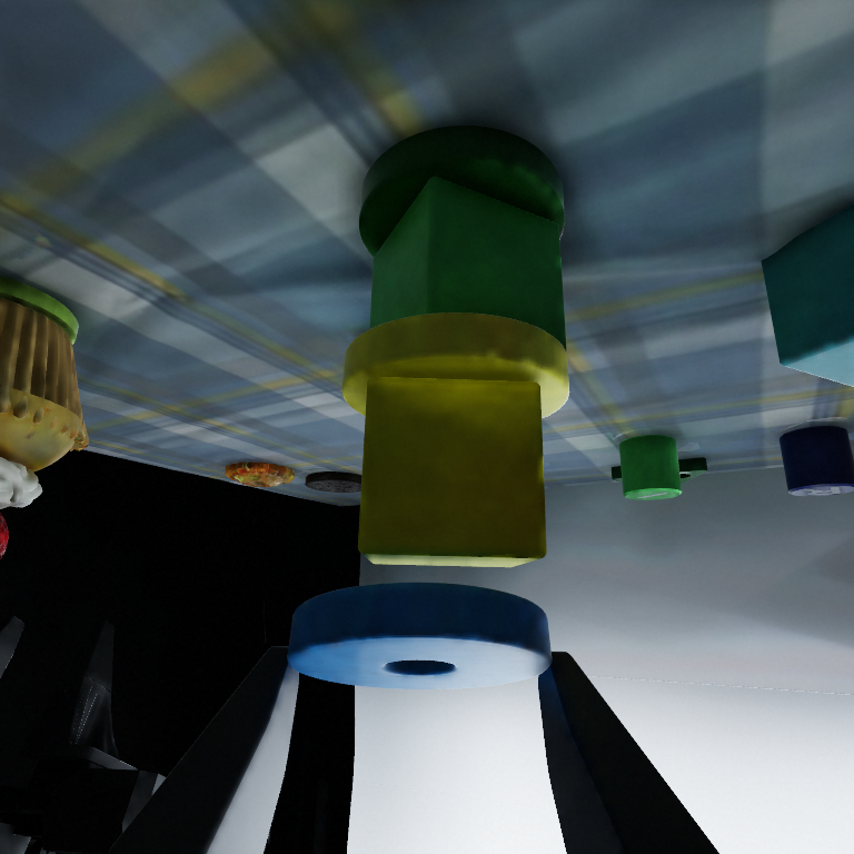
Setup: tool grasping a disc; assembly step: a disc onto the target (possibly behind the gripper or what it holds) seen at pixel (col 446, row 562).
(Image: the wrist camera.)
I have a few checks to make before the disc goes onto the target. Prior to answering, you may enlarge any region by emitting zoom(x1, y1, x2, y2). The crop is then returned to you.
zoom(210, 410, 590, 790)
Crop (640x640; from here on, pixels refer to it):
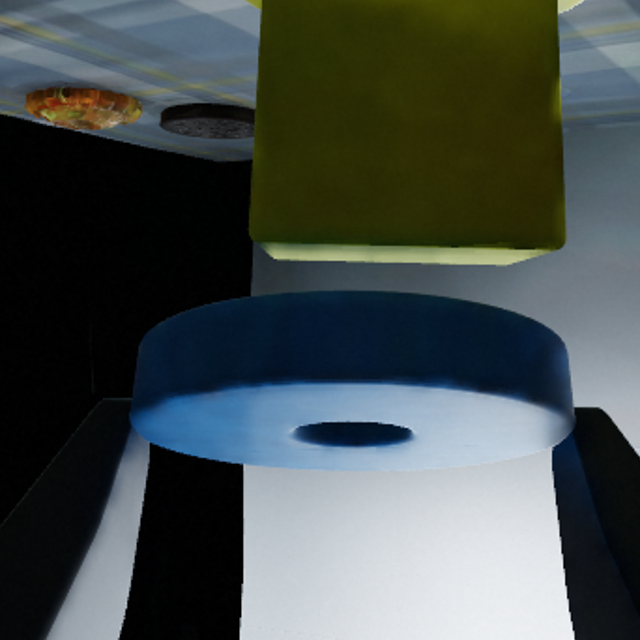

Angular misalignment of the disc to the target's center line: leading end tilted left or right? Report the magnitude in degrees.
1 degree left

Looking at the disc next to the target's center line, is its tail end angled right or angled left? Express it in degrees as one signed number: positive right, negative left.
+1

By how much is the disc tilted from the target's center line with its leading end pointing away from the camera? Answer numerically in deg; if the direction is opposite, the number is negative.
+16

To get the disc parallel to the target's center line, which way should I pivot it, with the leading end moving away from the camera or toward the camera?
Toward
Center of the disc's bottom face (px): (353, 356)
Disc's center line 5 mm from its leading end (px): (353, 406)
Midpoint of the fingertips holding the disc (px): (363, 418)
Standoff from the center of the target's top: 10 mm
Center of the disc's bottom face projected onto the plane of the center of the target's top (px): (355, 256)
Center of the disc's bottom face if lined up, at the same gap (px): (397, 357)
